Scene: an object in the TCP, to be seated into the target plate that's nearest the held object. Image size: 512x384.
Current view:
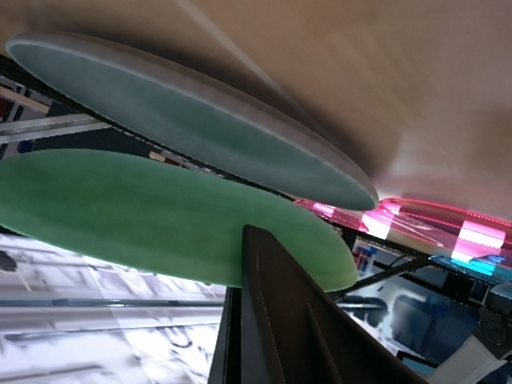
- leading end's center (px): (204, 175)
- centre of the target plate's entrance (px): (211, 152)
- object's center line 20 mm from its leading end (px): (197, 199)
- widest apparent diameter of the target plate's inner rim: 393 px
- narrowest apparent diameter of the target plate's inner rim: 54 px
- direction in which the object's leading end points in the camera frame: [0.26, -0.97, 0.01]
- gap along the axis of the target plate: 19.6 mm
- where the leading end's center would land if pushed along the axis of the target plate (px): (213, 152)
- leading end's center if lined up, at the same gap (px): (202, 174)
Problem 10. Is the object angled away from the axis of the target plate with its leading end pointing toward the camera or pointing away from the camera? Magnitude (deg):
1° toward
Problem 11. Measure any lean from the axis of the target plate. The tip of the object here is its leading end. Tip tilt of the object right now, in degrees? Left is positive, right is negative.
+7°
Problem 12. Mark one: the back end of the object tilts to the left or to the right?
right
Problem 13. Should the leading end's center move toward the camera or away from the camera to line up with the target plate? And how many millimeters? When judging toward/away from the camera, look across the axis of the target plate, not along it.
Can't tell exactly from this view: somewhere between 13.0 mm toward and 16.0 mm away. I'd look again from closer, or from another side.
